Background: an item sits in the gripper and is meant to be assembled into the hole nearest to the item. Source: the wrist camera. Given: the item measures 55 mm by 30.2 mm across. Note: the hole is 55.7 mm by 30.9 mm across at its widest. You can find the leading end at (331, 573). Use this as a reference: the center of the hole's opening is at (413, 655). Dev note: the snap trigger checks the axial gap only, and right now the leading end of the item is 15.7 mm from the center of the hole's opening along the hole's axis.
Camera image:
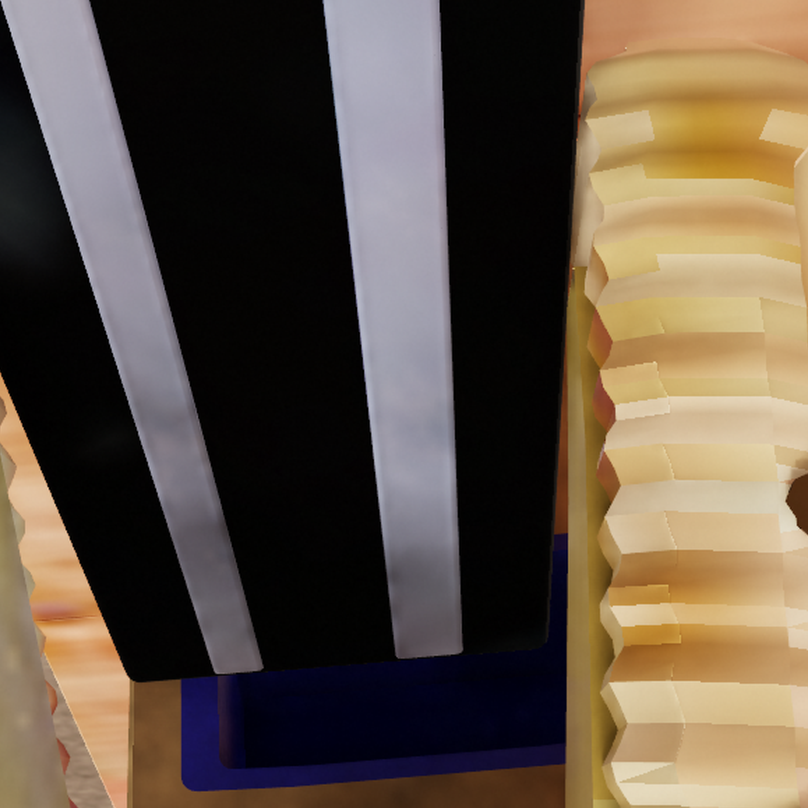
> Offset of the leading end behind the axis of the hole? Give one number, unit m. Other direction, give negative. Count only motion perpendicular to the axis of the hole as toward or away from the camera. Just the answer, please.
0.0047
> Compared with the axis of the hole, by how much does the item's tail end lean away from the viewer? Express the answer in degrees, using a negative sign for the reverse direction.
-1.2
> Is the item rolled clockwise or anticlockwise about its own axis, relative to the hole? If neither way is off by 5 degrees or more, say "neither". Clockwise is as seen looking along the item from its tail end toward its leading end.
neither
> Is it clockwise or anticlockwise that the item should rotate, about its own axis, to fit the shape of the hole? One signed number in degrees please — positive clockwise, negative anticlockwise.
-0.8
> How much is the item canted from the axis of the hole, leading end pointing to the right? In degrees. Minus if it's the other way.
1.5
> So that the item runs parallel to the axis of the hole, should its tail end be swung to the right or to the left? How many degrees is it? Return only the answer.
1.5 degrees right
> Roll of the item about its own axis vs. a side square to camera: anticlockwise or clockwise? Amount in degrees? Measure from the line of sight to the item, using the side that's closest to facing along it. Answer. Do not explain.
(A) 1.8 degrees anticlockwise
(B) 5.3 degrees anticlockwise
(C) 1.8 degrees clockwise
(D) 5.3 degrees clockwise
D
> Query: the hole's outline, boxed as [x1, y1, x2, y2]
[215, 547, 629, 773]
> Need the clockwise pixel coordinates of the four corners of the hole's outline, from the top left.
(215, 579), (591, 547), (629, 738), (219, 773)
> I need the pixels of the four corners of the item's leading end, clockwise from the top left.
(134, 500), (521, 465), (549, 653), (128, 688)
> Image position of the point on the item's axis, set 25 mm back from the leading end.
(314, 467)
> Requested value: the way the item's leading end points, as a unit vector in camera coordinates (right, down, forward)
[0.09, 0.59, 0.80]
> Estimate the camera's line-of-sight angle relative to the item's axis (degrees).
31.5
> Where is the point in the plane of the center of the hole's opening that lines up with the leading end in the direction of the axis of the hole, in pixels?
(338, 631)
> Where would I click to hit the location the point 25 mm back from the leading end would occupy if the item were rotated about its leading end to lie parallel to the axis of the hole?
(319, 463)
